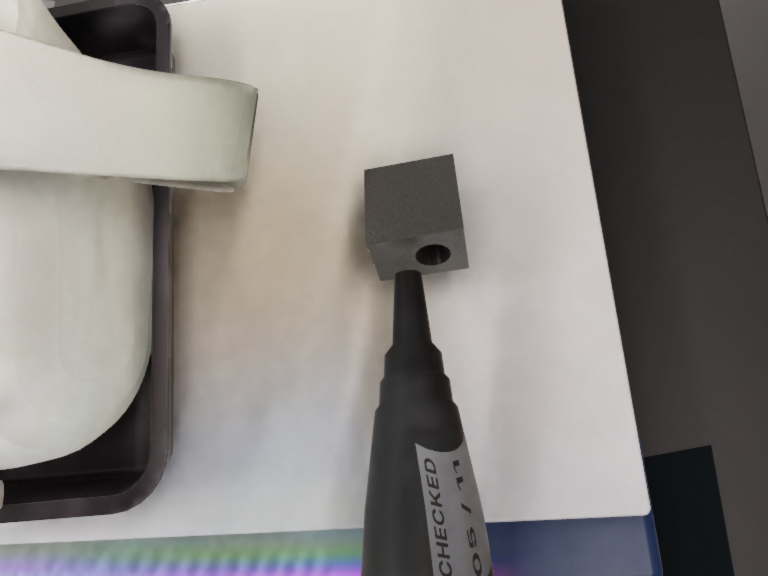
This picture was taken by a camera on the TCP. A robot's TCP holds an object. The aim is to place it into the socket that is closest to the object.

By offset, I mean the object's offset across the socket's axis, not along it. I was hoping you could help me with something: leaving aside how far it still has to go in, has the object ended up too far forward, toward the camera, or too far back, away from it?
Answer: forward

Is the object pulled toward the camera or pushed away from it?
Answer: pulled

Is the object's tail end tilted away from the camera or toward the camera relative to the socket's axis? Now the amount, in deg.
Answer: Away, 14°

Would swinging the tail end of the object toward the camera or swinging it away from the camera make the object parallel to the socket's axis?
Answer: Toward

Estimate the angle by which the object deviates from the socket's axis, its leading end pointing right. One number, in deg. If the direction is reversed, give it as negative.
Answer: 1
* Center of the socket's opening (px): (433, 255)
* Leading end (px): (407, 274)
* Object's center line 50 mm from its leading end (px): (416, 413)
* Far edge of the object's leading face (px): (408, 279)
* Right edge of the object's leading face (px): (421, 273)
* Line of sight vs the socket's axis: 54°
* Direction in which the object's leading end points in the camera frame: [-0.04, -0.94, 0.33]
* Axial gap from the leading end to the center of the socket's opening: 10.4 mm
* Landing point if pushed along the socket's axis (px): (406, 252)
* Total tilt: 14°
